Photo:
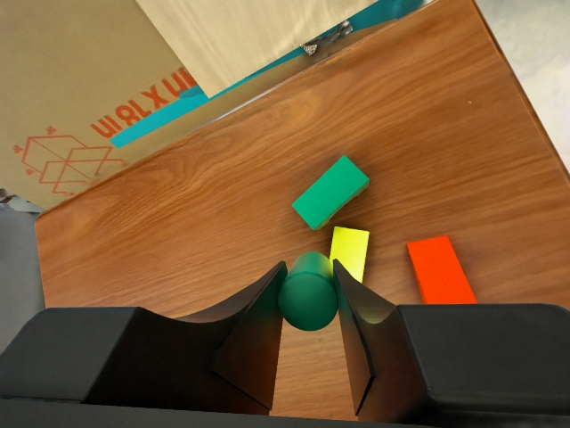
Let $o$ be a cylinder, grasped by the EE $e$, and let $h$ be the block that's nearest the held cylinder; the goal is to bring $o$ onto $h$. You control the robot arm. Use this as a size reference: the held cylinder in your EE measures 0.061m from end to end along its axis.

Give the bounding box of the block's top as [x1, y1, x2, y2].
[323, 225, 369, 305]
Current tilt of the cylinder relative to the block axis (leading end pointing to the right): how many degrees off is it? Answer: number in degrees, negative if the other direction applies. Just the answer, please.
-10
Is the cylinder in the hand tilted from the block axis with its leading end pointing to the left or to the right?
left
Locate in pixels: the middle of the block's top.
[346, 264]
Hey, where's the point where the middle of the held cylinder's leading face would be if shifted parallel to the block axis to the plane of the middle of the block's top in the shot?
[319, 265]
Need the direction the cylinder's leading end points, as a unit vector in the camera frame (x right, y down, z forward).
[0.15, -0.03, 0.99]
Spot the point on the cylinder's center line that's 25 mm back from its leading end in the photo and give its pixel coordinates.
[311, 281]
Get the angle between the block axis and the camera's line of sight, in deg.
9
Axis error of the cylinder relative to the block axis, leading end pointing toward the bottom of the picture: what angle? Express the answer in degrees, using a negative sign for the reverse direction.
-5
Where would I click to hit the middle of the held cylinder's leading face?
[312, 271]
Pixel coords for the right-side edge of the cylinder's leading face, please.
[333, 271]
